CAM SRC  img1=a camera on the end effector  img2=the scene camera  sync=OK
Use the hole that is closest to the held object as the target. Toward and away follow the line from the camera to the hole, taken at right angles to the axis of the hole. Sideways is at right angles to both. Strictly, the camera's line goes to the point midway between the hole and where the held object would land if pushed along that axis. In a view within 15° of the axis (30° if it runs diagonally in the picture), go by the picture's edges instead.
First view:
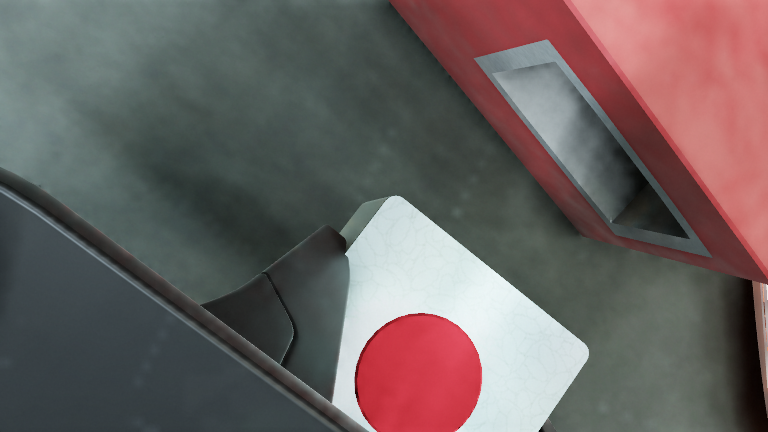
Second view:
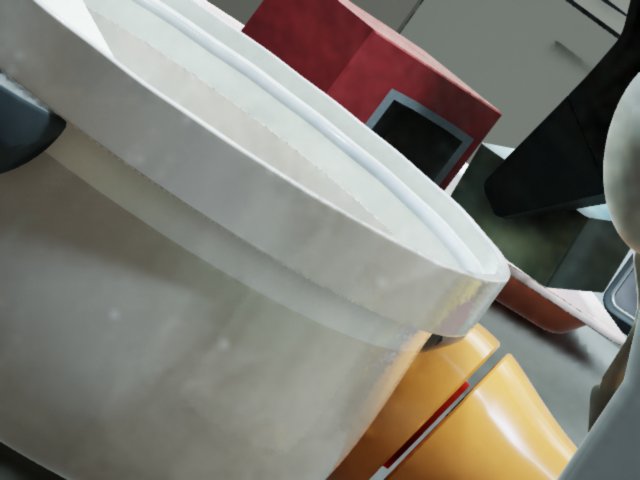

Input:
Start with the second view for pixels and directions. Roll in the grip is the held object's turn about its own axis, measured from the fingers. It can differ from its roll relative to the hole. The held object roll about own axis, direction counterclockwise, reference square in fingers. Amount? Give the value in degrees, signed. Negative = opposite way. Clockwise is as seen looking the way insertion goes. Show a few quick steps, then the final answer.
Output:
Across its leading end, its midline runs from (471, 215) to (511, 148)
Square in the fingers, that would run from (469, 214) to (514, 149)
So it's rolled about 9° counterclockwise
=> 9
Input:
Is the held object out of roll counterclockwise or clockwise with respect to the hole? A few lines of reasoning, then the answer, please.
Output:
Across its leading end, its midline runs from (471, 215) to (511, 148)
Matched to the hole, that would run from (469, 214) to (514, 149)
So it's rolled about 9° counterclockwise
=> Counterclockwise
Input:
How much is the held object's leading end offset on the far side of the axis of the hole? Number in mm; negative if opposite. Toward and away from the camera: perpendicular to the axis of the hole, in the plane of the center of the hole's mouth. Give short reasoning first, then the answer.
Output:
The second view: leading end at (491, 181), hole at (404, 154)
The first view: leading end at (472, 268), hole at (586, 152)
Let g be the gap along the axis, d the offset away from the second view's camera, and s the offset downward in the second view
s ≈ -9.5 mm
In the second view it looks 22.8 mm out along the axis: 0.83 g + 0.56 d = 22.8
In the first view it looks -0.3 mm across the axis (right is positive): 0.87 d - 0.5 s = -0.3
Solving: g = 31.4 mm, d = -5.8 mm
=> -5.8
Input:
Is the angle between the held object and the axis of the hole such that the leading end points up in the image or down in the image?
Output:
Down
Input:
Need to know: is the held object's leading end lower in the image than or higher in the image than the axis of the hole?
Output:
Higher
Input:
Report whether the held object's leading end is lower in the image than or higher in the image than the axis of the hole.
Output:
Higher
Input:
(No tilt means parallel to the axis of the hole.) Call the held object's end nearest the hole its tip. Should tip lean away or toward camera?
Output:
away
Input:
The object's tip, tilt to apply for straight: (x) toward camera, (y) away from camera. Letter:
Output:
y
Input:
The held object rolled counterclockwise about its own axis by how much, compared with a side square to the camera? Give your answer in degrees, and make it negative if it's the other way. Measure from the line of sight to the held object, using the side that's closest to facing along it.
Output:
11
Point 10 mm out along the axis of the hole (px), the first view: (549, 191)
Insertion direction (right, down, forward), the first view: [0.70, -0.70, 0.12]
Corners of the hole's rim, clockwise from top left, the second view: (394, 98), (463, 140), (413, 207), (342, 168)
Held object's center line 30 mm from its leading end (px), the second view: (576, 241)
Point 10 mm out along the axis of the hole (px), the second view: (427, 173)
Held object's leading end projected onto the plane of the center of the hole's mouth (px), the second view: (417, 120)
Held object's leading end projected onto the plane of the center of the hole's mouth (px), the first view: (604, 132)
